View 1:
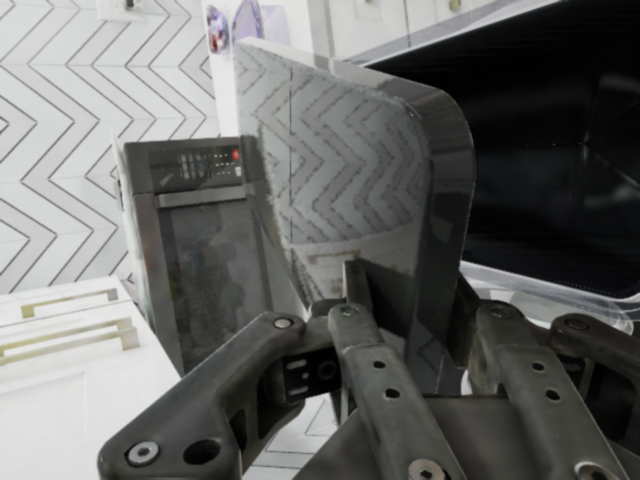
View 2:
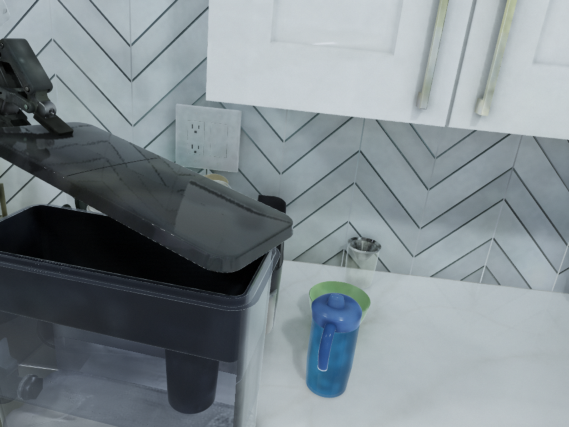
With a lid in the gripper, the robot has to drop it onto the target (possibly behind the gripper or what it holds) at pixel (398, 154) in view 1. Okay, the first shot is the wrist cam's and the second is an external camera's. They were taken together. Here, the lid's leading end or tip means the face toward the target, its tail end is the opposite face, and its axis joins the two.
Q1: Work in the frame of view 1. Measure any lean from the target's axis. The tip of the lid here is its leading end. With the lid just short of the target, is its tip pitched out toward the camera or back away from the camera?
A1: Out toward the camera
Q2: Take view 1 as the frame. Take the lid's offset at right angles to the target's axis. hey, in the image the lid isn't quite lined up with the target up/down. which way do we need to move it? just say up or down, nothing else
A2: up
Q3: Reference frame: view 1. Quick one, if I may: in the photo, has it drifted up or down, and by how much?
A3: Down, 6 mm
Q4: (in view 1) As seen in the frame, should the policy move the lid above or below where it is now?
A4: Above
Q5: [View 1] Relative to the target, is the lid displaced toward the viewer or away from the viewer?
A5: Away from the viewer
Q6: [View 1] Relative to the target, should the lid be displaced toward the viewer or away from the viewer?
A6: Toward the viewer
